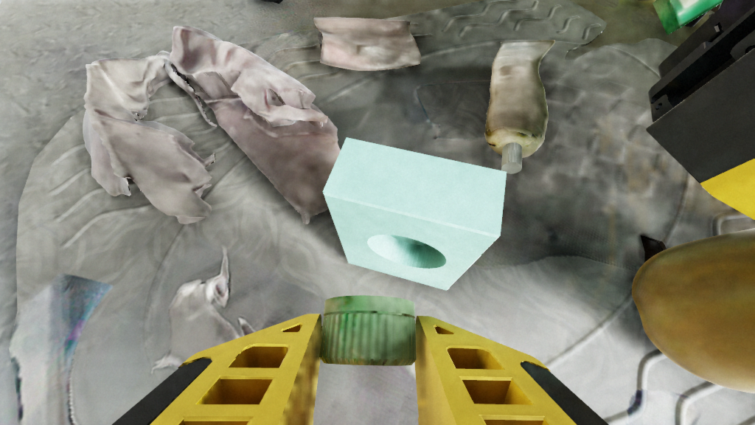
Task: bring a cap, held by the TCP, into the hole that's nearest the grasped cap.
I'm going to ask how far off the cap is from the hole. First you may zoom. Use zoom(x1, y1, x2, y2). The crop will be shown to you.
zoom(270, 150, 510, 390)
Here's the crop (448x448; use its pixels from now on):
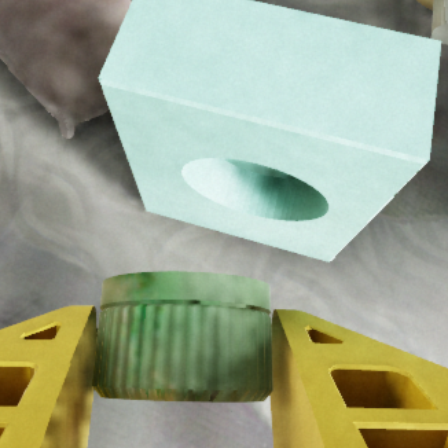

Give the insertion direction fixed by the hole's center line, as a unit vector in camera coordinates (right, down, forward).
[0.28, -0.86, 0.43]

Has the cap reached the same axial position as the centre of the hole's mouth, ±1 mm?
No

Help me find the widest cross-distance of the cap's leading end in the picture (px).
167 px

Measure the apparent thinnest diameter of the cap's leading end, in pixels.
27 px

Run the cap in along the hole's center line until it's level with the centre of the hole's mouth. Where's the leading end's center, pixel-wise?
[220, 169]

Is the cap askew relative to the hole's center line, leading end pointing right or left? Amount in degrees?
Left, 15 deg

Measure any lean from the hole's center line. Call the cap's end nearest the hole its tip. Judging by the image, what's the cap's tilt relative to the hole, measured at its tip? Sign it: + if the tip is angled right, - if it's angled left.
-15°

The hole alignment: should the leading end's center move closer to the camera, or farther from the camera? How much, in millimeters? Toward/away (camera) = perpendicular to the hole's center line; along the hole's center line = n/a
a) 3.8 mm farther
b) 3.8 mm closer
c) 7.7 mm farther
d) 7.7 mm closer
c

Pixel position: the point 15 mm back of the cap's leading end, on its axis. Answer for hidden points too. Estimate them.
[183, 384]

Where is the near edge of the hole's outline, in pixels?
[263, 165]

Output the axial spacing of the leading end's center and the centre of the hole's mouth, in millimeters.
22.5 mm

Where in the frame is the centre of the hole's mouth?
[253, 192]

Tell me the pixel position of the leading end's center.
[186, 286]
